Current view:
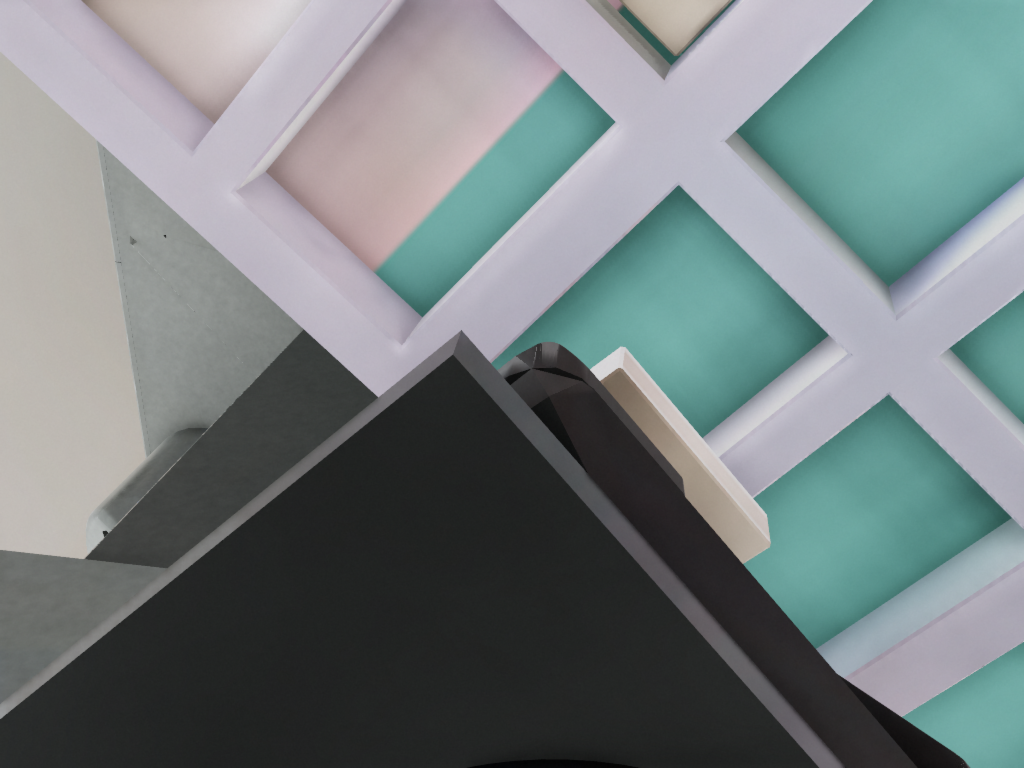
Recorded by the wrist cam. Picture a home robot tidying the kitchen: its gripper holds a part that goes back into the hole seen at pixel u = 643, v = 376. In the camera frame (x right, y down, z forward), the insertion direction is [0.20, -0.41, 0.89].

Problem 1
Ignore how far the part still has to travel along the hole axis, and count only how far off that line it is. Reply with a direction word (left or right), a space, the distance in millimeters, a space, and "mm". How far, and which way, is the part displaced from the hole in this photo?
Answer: left 5.6 mm
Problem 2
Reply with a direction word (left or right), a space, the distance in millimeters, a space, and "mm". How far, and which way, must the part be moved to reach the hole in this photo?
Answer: right 5.6 mm
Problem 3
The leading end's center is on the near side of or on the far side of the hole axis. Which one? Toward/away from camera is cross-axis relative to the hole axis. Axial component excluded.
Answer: far side
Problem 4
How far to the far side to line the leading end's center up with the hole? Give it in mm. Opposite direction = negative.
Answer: -18.8
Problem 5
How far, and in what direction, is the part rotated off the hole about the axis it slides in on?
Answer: 6 degrees clockwise
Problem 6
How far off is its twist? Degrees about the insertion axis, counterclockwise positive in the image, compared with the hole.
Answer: -6
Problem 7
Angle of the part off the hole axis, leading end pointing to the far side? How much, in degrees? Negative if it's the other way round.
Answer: 3
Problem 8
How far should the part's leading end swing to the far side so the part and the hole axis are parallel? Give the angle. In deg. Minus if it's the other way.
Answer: -3
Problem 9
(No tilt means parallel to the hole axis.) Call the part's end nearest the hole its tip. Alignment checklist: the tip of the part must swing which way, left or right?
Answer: right
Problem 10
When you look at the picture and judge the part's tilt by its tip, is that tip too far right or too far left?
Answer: The tip is too far left.
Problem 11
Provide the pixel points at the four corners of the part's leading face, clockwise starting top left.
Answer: (382, 521), (623, 343), (768, 515), (524, 671)
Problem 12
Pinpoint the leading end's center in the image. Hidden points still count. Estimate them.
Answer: (570, 518)
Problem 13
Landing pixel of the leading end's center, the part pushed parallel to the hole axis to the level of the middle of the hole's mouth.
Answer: (588, 458)
